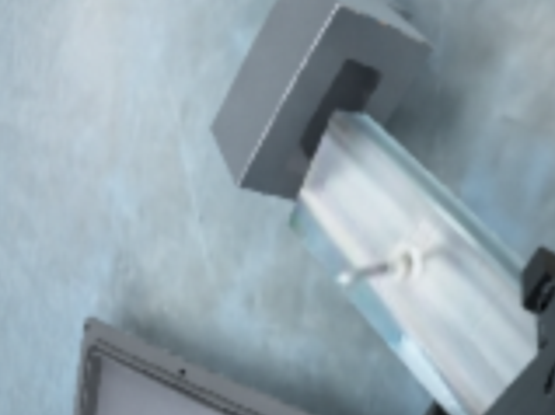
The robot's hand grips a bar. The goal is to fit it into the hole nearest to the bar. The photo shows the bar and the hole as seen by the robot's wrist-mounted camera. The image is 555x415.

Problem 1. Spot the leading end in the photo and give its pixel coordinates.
(325, 168)
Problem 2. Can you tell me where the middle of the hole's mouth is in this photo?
(333, 120)
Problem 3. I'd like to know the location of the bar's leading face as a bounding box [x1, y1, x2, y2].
[284, 107, 368, 224]
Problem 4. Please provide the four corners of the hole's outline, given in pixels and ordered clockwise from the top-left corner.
(347, 57), (385, 73), (321, 179), (283, 169)
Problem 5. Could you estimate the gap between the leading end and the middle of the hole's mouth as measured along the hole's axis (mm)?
15 mm
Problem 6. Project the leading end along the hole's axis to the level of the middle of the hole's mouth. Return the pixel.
(307, 142)
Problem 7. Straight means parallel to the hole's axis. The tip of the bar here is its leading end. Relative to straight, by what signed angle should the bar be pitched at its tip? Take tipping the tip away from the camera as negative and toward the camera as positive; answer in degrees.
-5.1°
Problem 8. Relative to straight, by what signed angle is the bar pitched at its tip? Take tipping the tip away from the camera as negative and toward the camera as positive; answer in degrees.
+5.1°
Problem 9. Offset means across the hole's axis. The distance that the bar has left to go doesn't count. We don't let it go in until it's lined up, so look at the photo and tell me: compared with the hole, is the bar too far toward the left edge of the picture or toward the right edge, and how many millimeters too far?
Toward the left edge, 9 mm
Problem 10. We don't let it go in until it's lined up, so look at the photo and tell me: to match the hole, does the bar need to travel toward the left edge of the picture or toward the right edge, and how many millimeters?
Toward the right edge, 9 mm
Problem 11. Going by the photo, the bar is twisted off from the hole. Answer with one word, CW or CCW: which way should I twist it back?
CW
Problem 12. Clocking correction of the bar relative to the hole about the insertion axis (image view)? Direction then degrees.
CW 5.6 deg
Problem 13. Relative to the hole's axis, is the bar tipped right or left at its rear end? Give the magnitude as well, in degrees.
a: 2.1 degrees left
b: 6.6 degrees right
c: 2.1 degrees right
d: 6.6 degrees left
b
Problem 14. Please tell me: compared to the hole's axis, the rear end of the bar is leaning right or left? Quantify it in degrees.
Right, 6.6 degrees
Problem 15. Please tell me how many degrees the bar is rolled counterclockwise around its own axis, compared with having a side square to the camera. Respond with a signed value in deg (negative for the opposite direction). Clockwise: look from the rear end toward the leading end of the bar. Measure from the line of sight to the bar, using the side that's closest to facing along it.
31.4
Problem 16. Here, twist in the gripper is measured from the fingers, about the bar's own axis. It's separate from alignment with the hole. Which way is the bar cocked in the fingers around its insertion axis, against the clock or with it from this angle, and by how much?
Against the clock, 5.8°
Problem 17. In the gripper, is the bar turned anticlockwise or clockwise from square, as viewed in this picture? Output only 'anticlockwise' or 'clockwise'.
anticlockwise
